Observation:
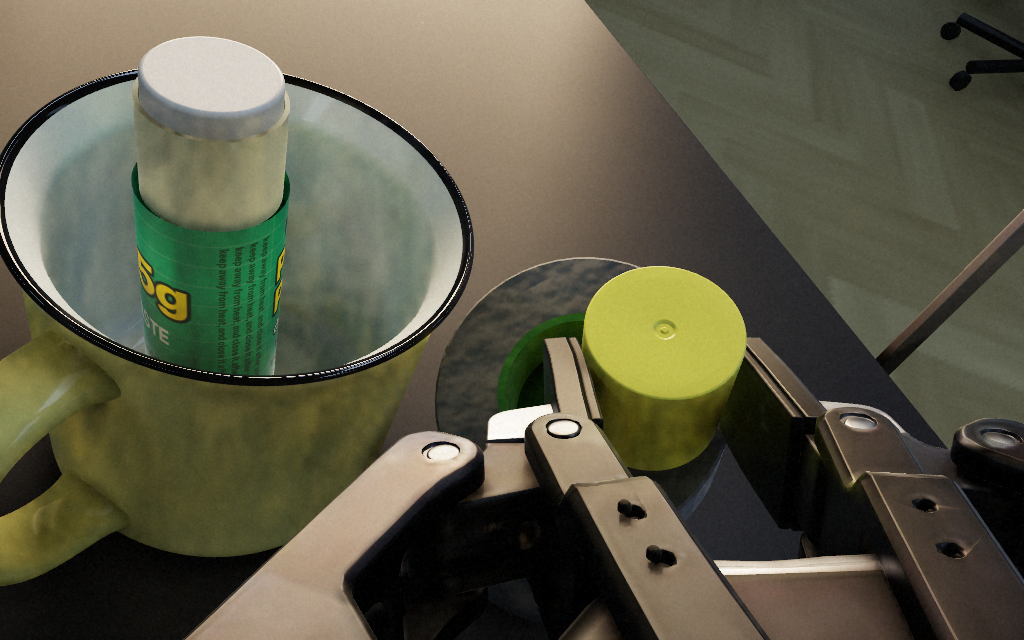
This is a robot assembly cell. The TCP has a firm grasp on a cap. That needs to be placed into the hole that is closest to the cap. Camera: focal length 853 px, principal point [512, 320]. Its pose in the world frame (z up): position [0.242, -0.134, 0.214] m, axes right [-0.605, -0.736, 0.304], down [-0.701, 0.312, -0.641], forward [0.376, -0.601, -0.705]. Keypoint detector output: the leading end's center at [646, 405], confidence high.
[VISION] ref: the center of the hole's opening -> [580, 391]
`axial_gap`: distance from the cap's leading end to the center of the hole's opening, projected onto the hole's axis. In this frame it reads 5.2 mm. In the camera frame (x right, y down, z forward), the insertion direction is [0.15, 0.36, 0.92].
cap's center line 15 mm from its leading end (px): [655, 368]

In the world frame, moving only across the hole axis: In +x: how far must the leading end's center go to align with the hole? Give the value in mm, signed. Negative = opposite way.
13

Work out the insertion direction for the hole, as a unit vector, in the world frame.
[0.00, -0.55, -0.84]

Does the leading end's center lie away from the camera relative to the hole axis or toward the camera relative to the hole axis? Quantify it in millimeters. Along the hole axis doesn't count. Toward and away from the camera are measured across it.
7 mm toward

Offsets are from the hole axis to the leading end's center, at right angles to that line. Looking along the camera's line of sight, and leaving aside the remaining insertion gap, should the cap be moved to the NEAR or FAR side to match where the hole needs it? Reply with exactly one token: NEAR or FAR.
FAR
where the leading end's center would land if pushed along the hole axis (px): [647, 412]
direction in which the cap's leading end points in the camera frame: [0.02, 0.57, 0.82]
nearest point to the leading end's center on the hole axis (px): [578, 384]
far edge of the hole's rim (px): [571, 321]

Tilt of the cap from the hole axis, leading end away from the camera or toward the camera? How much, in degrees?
12 degrees toward

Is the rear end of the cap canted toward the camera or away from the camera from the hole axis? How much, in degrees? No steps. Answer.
12 degrees away

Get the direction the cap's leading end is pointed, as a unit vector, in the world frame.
[-0.10, -0.33, -0.94]

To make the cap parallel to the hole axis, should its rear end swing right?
no

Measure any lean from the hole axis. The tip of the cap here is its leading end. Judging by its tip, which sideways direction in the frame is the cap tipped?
Left

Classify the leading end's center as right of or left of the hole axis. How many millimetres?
14 mm right

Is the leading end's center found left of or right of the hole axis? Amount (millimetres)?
14 mm right
